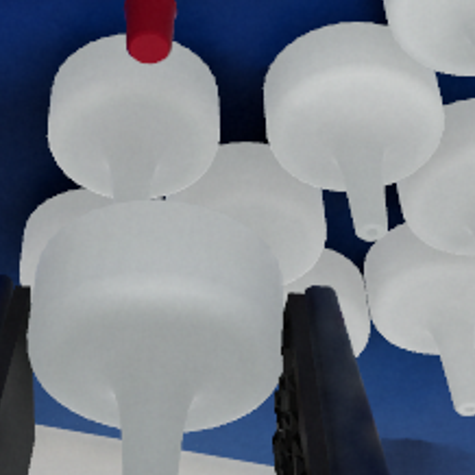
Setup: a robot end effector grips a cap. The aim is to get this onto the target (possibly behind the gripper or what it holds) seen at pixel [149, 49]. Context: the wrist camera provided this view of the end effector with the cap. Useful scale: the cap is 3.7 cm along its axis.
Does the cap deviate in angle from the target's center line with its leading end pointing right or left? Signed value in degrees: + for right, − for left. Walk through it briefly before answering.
Leading end at (158, 282)
20 mm back along its center line: (153, 411)
If it were straight, that would be at (157, 412)
The difference has a component of 4.2 px left
At about 8.21 px/mm, that's 4.2 / 8.21 = 0.5 mm
Its tail end leans asin(0.5 / 20) = 1° that way, so its leading end points right
Answer: 1
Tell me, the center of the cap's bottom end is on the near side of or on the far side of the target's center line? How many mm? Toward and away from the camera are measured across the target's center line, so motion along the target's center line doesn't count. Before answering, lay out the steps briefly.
Leading end at (158, 282), target at (149, 49)
Gap along the axis ≈ 33.0 mm
Pushed straight on, it lands at (161, 113)
Its miss has a component of 64.1 px to the far side
Scale that way ≈ 4.9 px/mm
Offset = 64.1 / 4.9 = 13.1 mm
Answer: Far side, 13.1 mm
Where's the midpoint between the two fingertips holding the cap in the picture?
(156, 366)
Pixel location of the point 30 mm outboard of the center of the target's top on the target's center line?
(145, 199)
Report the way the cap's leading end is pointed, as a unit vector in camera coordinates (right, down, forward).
[0.06, -0.65, 0.76]
